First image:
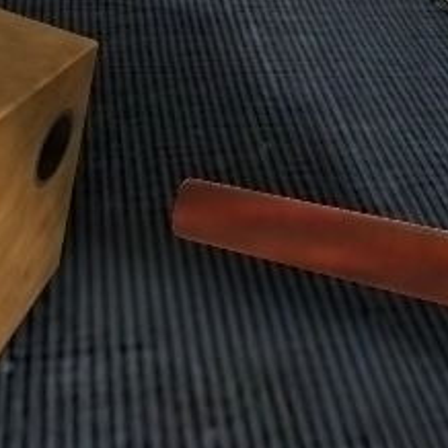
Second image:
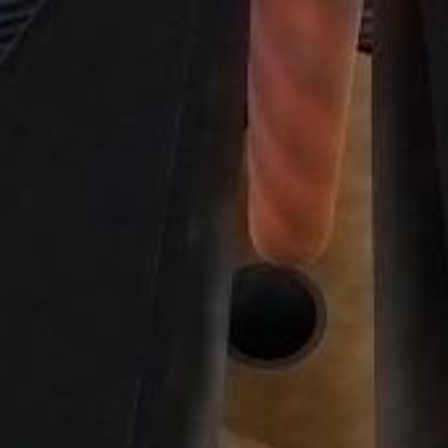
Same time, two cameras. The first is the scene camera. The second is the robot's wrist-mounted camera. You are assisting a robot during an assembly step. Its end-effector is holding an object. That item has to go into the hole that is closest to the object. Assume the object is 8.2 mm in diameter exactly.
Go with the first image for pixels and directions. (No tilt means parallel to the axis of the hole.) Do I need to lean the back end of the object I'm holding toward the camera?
No.
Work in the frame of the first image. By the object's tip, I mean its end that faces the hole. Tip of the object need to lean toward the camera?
Yes
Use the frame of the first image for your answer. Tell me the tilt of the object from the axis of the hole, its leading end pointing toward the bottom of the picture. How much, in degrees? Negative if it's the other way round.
7.4
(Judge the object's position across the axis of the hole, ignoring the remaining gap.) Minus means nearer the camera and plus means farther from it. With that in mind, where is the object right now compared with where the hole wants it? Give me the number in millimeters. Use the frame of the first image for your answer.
-1.8 mm
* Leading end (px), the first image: (182, 206)
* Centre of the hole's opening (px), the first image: (55, 147)
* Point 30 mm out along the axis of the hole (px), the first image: (244, 218)
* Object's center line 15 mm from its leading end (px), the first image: (290, 231)
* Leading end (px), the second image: (290, 228)
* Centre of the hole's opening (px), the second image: (267, 314)
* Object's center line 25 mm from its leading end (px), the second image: (294, 165)
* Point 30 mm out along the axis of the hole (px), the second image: (268, 177)
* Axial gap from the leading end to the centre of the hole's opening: 21.2 mm
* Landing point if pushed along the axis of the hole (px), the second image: (288, 322)
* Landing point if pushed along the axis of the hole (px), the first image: (47, 155)
